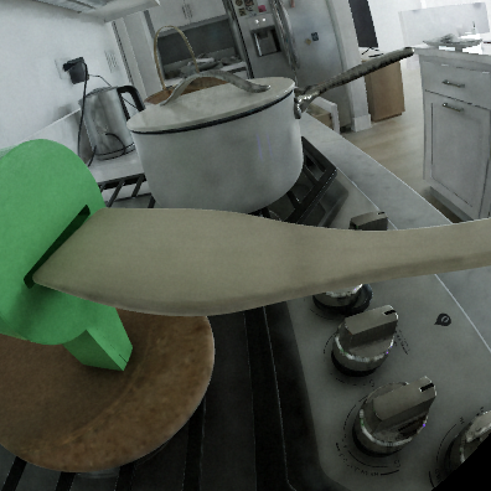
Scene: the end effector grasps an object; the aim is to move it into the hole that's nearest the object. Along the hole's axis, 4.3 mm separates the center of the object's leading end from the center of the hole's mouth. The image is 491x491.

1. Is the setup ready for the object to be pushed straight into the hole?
Not yet. Tilt the object's back end 9° toward the top of the picture and 2° to the far side, pivoting on its leading end. Then slide it straight in.
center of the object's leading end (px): (68, 240)
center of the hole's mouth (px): (61, 241)
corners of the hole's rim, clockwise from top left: (86, 203), (91, 213), (29, 290), (22, 279)
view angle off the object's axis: 51°
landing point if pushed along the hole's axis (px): (61, 240)
